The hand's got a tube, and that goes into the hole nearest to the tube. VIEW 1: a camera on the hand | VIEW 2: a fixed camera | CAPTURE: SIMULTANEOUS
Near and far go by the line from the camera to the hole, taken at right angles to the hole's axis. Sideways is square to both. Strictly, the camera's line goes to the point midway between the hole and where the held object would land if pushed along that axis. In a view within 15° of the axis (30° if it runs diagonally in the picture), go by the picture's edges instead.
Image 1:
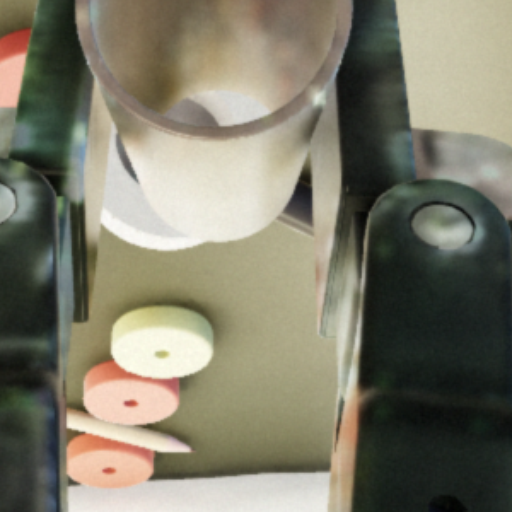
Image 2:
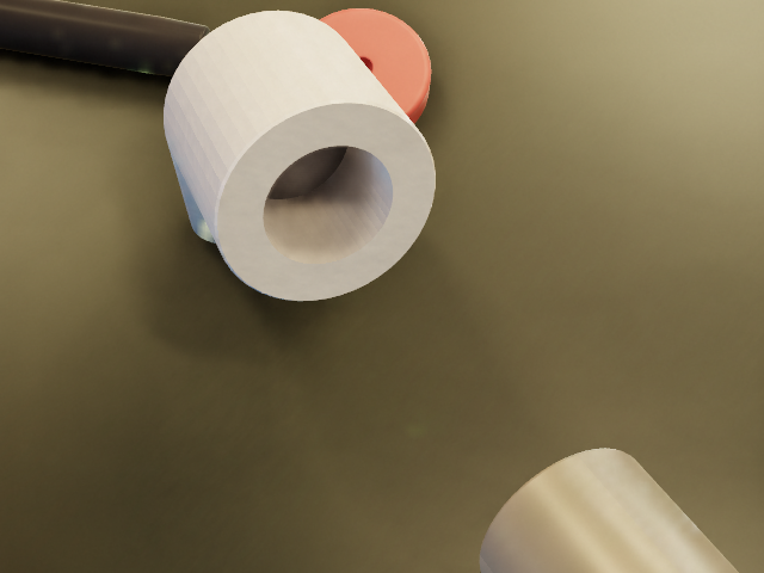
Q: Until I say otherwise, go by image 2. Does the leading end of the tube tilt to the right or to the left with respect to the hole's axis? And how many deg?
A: Left, 5 degrees
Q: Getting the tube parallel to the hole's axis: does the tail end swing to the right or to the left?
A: Left
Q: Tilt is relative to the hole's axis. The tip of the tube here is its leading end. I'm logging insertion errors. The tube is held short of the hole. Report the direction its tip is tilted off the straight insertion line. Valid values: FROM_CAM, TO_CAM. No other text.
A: TO_CAM
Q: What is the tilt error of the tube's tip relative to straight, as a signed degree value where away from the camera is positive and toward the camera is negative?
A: -3°
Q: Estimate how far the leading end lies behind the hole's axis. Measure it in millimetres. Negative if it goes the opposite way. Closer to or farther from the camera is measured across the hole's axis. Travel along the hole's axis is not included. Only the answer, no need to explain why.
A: -17.6
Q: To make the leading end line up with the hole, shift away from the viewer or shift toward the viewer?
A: Away
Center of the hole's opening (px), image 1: [176, 136]
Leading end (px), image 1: [218, 161]
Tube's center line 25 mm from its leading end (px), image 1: [217, 132]
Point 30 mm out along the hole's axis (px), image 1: [184, 116]
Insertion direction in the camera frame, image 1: [-0.10, 0.11, 0.99]
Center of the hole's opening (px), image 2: [329, 206]
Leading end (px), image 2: [561, 521]
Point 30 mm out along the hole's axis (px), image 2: [384, 292]
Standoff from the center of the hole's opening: 103.6 mm
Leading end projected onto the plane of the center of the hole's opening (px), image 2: [303, 135]
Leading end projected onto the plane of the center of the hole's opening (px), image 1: [178, 215]
